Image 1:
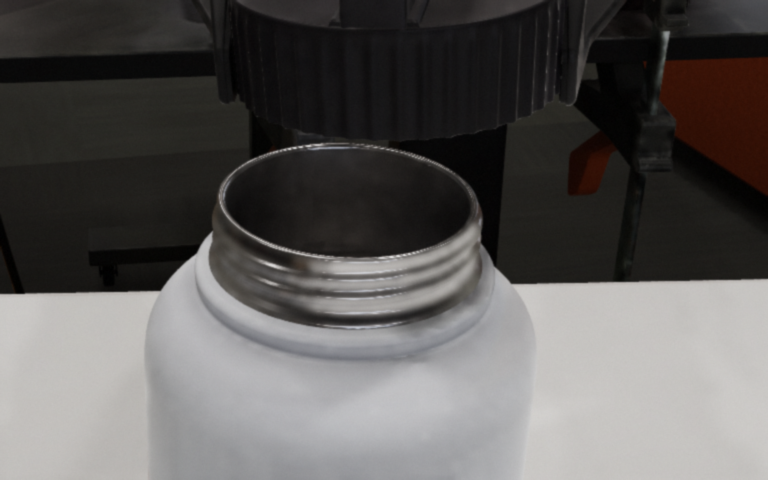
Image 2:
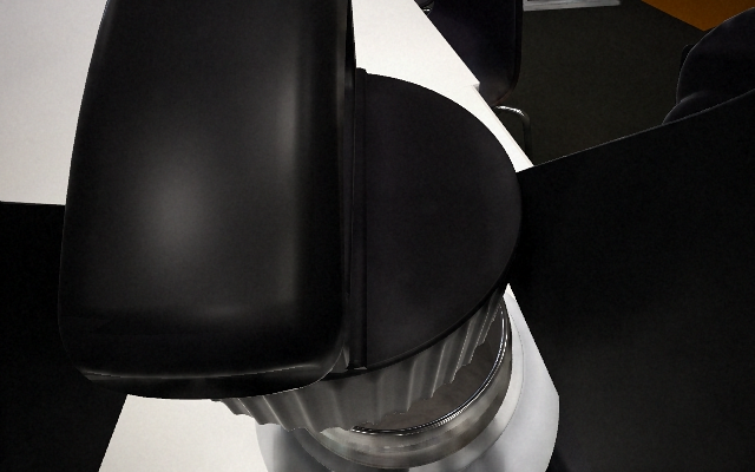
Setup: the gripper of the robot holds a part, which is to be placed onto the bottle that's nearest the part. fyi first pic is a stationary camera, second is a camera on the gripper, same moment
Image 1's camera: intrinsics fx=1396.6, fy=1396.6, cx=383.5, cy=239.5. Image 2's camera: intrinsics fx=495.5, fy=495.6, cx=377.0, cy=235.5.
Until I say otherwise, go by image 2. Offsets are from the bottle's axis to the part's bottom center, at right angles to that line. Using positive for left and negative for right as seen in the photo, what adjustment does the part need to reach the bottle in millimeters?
-9.7 mm

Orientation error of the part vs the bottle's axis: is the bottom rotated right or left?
Left

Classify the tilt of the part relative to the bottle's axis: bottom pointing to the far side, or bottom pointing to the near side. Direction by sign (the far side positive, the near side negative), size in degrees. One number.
3

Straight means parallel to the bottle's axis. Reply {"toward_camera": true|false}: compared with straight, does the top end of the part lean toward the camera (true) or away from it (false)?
{"toward_camera": true}
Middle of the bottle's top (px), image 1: (348, 195)
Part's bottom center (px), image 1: (399, 82)
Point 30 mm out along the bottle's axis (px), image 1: (353, 67)
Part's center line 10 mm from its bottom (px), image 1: (398, 36)
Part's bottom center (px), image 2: (331, 262)
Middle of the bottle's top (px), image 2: (389, 318)
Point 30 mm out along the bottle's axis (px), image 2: (375, 240)
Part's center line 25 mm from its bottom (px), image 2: (315, 174)
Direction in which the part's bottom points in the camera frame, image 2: [0.03, 0.62, 0.78]
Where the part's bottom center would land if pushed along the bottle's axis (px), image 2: (351, 328)
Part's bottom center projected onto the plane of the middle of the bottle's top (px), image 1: (392, 196)
